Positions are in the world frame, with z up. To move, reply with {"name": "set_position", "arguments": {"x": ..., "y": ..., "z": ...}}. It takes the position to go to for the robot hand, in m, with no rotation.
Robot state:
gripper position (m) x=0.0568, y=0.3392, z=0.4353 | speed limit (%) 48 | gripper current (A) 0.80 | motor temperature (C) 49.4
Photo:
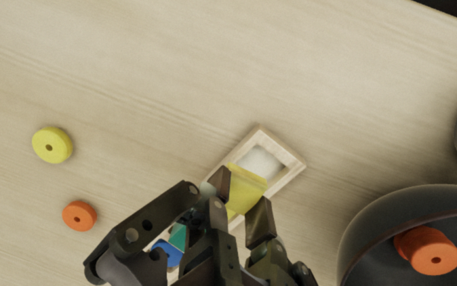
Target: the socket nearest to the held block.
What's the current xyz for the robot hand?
x=0.0568, y=0.3392, z=0.4353

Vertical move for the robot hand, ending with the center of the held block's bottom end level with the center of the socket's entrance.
{"name": "set_position", "arguments": {"x": 0.0568, "y": 0.3392, "z": 0.4026}}
